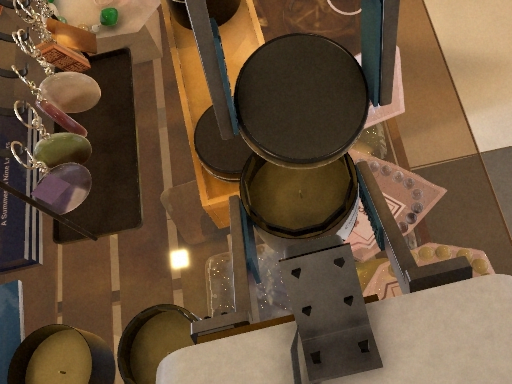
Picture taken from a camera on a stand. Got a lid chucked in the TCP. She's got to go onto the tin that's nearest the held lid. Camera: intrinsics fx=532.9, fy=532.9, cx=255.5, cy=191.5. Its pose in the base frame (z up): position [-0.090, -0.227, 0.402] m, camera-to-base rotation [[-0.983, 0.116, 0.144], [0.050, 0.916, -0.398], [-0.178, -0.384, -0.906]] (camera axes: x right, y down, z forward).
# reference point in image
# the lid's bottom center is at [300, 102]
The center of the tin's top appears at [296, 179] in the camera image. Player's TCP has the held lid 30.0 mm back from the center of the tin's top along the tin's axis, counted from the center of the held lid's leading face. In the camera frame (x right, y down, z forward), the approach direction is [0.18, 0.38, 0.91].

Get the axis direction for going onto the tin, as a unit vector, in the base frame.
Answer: [0.00, 0.00, -1.00]

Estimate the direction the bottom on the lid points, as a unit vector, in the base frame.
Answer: [0.14, -0.26, -0.96]

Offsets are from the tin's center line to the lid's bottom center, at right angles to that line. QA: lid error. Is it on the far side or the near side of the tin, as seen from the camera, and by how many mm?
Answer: Far side, 26.4 mm

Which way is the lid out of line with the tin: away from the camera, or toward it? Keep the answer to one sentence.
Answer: It is out of line away from the camera.
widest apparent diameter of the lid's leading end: 136 px
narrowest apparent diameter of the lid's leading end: 130 px
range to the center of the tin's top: 28.3 cm

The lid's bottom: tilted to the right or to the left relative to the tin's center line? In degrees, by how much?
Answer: left, 6°
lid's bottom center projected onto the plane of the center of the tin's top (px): [306, 132]

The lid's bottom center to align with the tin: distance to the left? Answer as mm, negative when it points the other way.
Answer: +10.7

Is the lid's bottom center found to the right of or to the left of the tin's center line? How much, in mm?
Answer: right, 10.7 mm

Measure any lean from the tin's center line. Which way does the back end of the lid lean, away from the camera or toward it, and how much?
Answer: Toward the camera, 16 degrees.
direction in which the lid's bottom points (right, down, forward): [0.02, 0.15, 0.99]

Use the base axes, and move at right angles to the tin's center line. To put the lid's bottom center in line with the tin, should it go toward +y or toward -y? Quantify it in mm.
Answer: +y, 27.5 mm
